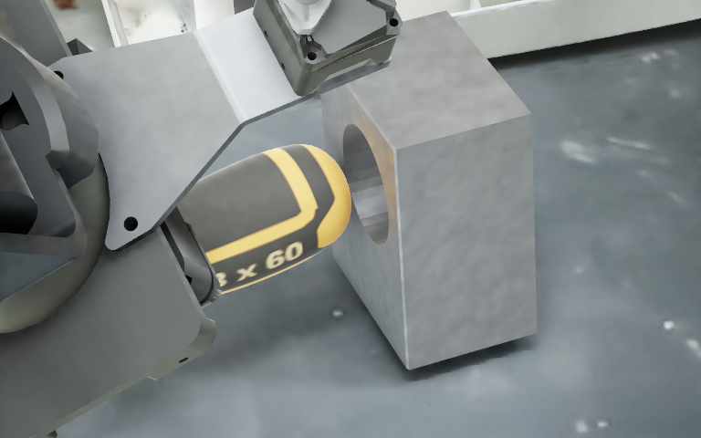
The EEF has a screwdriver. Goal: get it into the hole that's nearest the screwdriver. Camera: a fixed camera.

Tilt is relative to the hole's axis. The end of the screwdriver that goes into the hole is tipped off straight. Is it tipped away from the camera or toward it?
away
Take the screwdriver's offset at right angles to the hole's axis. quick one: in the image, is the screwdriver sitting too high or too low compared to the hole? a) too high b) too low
a
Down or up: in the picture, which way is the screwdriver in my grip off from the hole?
up
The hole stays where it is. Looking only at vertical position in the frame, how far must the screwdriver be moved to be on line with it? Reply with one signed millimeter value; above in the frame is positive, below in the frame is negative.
-2.7 mm
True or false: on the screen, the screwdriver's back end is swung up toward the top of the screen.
False
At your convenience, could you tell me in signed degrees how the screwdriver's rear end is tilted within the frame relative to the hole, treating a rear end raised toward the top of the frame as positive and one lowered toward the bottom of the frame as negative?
-8°
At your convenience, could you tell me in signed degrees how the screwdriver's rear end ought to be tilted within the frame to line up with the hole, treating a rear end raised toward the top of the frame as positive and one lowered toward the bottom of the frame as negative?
+8°
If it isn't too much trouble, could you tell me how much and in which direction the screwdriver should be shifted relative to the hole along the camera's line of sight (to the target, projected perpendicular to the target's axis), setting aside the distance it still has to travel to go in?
15.2 mm toward the camera
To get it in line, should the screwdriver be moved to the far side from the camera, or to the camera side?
To the camera side, 15.2 mm.
